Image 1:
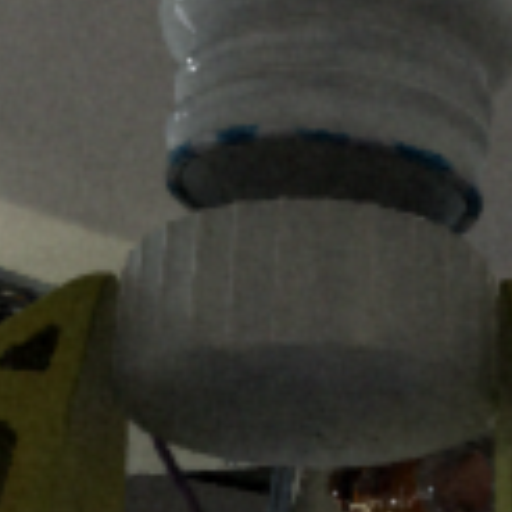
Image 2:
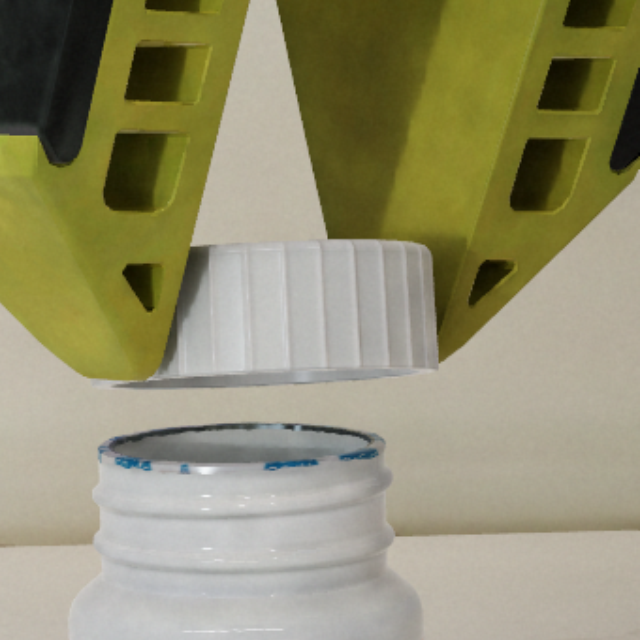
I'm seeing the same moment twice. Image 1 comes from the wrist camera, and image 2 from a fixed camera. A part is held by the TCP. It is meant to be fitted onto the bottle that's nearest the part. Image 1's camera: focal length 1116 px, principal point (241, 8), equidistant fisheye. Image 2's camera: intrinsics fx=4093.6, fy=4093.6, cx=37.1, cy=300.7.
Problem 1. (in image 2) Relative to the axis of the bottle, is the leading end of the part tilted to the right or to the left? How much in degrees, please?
right, 1°
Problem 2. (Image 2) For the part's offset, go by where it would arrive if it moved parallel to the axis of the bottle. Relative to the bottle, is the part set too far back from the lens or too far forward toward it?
Too far forward toward the lens, 5.1 mm.
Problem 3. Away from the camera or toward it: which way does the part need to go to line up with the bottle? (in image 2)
away
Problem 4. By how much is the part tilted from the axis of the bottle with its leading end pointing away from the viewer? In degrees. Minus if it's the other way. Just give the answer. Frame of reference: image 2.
-10
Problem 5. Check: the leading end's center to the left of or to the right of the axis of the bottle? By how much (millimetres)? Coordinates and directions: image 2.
right, 3.0 mm
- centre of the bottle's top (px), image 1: (322, 203)
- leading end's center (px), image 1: (308, 290)
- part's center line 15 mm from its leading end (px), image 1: (303, 414)
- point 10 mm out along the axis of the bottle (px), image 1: (311, 288)
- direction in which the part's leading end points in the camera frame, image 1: [0.06, -0.76, 0.64]
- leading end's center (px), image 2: (265, 379)
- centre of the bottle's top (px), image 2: (241, 442)
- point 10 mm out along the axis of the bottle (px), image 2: (239, 361)
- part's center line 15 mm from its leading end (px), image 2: (258, 256)
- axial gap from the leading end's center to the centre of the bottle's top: 8.4 mm
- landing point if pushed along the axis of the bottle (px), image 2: (266, 448)
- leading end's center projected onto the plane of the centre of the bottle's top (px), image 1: (316, 221)
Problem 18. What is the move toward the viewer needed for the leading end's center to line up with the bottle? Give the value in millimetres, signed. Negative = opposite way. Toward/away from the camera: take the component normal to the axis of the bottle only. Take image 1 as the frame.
5.9
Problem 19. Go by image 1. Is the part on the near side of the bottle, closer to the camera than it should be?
No
